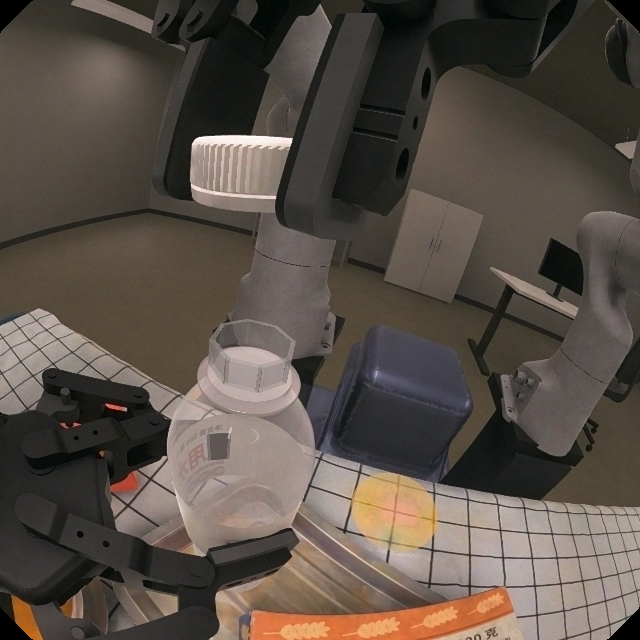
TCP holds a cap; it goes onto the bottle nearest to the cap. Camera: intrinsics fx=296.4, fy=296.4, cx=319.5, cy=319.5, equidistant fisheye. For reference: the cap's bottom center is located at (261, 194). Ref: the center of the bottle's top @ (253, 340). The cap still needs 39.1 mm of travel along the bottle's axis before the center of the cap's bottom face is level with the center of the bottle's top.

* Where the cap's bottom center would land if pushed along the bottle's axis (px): (237, 349)
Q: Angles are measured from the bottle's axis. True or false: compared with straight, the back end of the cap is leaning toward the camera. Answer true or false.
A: true
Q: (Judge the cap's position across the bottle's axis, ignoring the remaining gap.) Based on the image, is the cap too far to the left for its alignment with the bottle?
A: Yes
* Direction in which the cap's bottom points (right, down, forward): [-0.14, 0.80, 0.58]
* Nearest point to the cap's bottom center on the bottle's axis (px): (279, 195)
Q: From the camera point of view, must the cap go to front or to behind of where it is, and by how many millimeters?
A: To behind, 5.3 mm
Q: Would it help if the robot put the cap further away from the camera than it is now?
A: Yes
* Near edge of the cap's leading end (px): (256, 213)
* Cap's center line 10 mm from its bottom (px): (265, 147)
